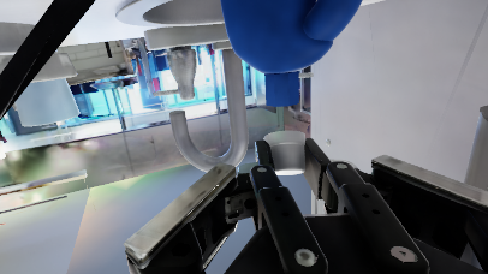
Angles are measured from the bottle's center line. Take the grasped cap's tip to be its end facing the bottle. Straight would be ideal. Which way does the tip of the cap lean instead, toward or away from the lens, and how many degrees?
Away from the lens, 36°
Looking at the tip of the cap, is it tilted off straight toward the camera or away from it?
Away
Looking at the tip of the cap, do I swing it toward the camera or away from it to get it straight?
Toward
